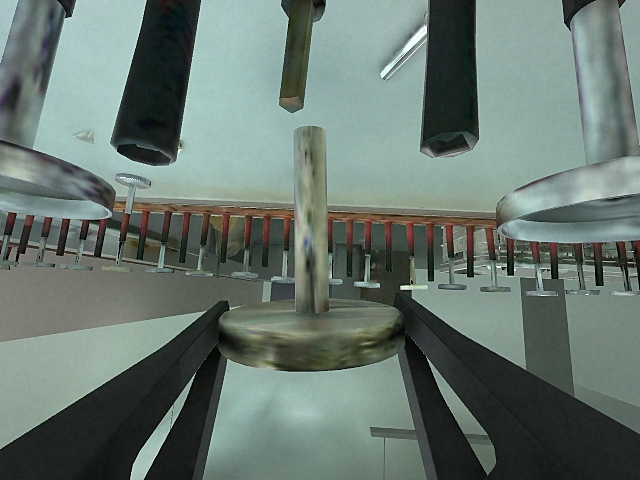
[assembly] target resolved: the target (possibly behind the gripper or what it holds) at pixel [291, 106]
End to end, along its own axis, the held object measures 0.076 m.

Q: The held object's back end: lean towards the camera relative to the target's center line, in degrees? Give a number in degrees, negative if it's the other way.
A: -6
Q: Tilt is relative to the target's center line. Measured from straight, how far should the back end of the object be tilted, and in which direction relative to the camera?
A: 6°, toward the camera
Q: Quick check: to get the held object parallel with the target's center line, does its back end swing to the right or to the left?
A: left
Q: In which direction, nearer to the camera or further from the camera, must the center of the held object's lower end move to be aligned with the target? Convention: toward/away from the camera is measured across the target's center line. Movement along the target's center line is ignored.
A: nearer
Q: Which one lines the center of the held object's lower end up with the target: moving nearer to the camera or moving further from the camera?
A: nearer
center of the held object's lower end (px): (309, 133)
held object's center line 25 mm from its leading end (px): (310, 198)
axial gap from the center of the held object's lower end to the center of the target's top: 1.1 mm
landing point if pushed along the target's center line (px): (309, 130)
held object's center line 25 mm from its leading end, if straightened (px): (305, 195)
